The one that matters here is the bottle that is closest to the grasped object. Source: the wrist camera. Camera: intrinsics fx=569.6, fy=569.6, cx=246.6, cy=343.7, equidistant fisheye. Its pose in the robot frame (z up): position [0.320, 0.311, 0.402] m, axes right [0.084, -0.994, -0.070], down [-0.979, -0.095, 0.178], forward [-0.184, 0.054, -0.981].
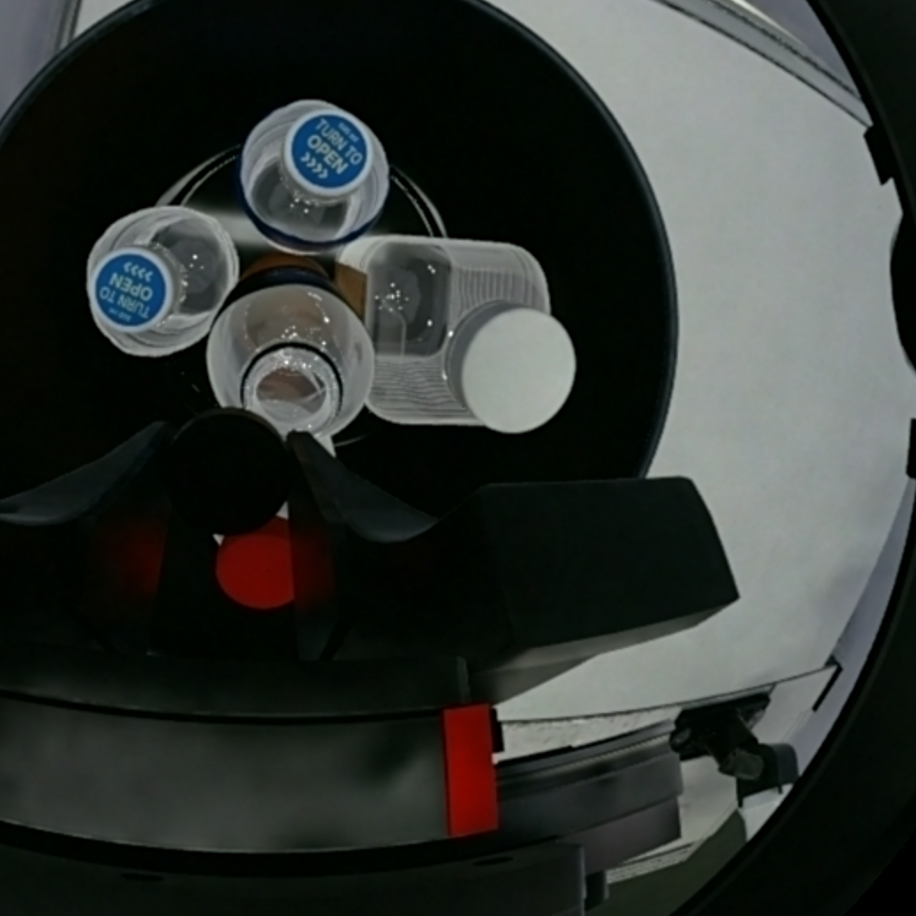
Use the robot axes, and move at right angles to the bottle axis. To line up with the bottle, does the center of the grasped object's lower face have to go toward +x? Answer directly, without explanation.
yes
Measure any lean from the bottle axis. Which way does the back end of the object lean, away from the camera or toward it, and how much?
Toward the camera, 9 degrees.
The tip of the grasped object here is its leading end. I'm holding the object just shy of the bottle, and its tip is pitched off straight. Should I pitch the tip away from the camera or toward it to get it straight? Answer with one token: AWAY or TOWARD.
TOWARD
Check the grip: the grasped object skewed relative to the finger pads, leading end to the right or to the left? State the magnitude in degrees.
0°
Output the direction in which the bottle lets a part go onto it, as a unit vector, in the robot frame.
[0.00, 0.00, -1.00]
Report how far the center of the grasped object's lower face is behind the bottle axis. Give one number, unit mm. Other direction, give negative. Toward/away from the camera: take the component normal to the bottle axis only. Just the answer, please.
12
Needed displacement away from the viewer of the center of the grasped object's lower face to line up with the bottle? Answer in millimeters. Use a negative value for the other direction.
-12
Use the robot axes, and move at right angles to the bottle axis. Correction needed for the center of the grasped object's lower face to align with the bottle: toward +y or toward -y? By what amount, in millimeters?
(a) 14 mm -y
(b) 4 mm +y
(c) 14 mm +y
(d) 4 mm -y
a
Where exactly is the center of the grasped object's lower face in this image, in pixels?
(229, 465)
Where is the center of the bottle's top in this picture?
(291, 404)
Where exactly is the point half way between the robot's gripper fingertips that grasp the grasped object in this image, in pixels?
(230, 419)
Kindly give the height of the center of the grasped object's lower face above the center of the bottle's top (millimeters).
21 mm
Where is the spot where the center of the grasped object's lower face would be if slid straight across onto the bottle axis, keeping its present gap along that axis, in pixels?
(292, 428)
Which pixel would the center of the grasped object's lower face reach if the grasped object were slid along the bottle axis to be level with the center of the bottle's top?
(236, 437)
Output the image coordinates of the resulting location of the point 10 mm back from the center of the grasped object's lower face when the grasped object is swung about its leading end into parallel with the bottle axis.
(224, 482)
